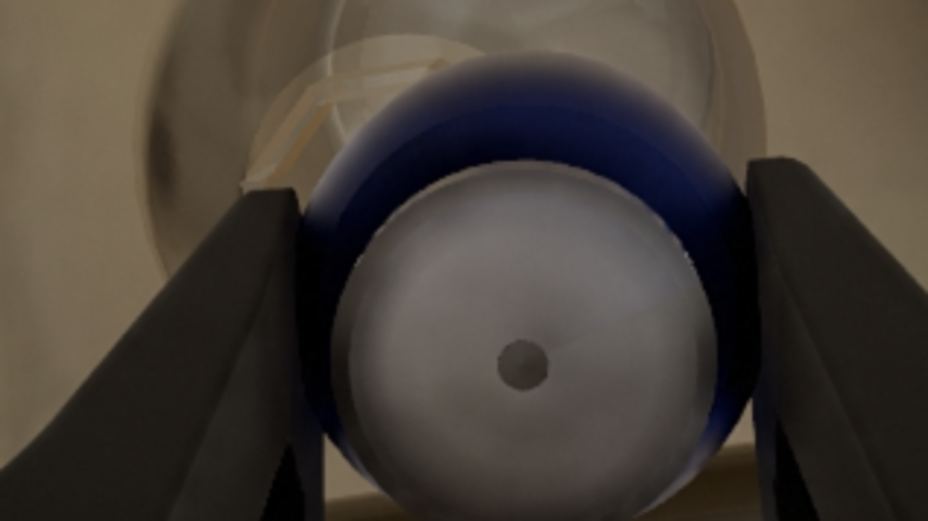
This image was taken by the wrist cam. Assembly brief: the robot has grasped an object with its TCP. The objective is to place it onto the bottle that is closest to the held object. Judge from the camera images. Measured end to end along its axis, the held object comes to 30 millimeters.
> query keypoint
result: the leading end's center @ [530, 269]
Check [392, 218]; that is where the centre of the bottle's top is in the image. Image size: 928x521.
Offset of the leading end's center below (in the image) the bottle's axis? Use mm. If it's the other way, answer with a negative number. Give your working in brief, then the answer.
Leading end at [530, 269], bottle at [392, 218]
Gap along the axis ≈ 18.1 mm
Pushed straight on, it lands at [540, 230]
Its miss has a component of 11.3 px toward the bottom of the picture
Scale that way ≈ 14.57 px/mm
Offset = 11.3 / 14.57 = 0.8 mm
So: 0.8
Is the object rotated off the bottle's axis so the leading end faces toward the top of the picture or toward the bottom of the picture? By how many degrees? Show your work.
Leading end at [530, 269]
30 mm back along its center line: [523, 365]
If it were straight, that would be at [505, 361]
The difference has a component of 4.6 px toward the bottom of the picture
At about 21.0 px/mm, that's 4.6 / 21.0 = 0.2 mm
Its back end leans asin(0.2 / 30) = 0° that way
So: 0°
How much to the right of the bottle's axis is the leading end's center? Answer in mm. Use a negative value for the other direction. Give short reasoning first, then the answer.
Leading end at [530, 269], bottle at [392, 218]
Gap along the axis ≈ 18.1 mm
Pushed straight on, it lands at [540, 230]
Its miss has a component of 147.4 px to the right
Scale that way ≈ 14.65 px/mm
Offset = 147.4 / 14.65 = 10.1 mm
So: 10.1
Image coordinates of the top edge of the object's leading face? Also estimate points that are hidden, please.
[530, 49]
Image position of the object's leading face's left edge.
[310, 268]
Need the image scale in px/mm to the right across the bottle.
14.6
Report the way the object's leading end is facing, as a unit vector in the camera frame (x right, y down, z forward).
[0.02, -0.10, 0.99]
